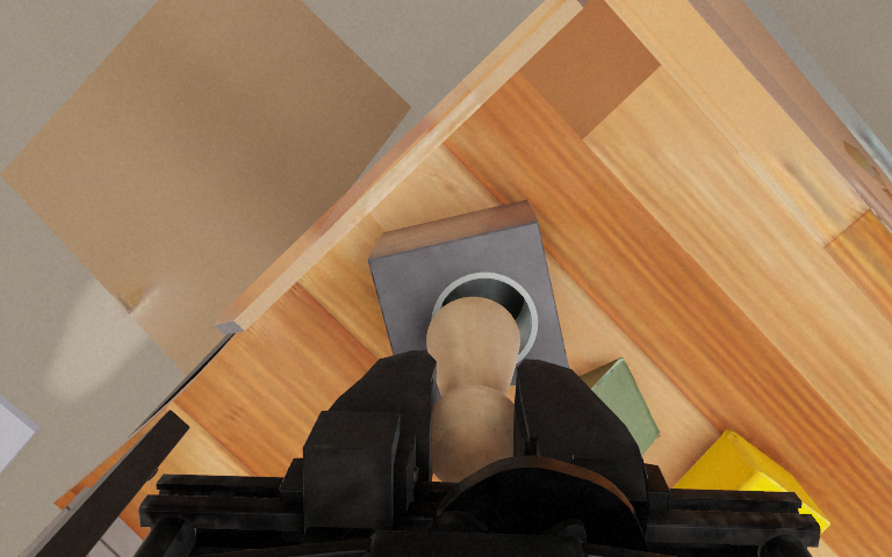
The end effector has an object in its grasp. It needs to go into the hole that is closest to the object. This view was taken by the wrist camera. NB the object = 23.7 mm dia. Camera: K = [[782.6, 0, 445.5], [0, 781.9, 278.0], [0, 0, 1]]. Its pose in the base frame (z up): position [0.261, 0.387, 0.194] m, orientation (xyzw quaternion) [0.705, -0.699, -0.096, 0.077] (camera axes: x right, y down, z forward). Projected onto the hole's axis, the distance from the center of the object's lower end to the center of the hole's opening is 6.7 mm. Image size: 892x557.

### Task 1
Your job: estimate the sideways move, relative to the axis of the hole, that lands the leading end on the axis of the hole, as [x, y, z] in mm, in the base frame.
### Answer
[2.4, -3.0, 0.0]
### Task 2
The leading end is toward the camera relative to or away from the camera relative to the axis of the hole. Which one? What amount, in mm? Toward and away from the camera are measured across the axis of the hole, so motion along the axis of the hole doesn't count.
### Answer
2 mm away
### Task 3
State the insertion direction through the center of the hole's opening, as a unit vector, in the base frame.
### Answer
[0.00, 0.00, -1.00]
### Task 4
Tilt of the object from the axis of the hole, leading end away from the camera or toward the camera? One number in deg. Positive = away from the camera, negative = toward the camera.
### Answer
-2.9
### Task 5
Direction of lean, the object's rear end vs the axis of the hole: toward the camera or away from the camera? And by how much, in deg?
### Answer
2.9° away
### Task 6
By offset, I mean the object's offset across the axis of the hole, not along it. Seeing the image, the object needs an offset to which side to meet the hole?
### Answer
The right
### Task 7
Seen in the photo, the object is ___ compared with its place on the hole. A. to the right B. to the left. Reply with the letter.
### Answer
B
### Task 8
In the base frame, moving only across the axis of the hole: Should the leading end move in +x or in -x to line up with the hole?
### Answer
+x
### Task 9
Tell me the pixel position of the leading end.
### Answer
[473, 340]
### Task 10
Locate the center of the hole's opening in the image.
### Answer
[484, 324]
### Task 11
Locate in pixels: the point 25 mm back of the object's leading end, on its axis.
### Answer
[473, 382]
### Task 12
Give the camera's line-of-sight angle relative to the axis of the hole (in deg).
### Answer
17.4
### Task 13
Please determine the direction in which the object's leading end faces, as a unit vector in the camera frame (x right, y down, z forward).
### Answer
[0.03, -0.29, 0.96]
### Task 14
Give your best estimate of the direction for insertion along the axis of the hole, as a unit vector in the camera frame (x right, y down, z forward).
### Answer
[0.03, -0.24, 0.97]
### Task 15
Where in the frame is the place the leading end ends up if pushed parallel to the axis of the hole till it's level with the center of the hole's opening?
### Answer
[473, 332]
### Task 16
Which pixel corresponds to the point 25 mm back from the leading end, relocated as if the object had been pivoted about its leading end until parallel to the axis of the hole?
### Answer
[473, 376]
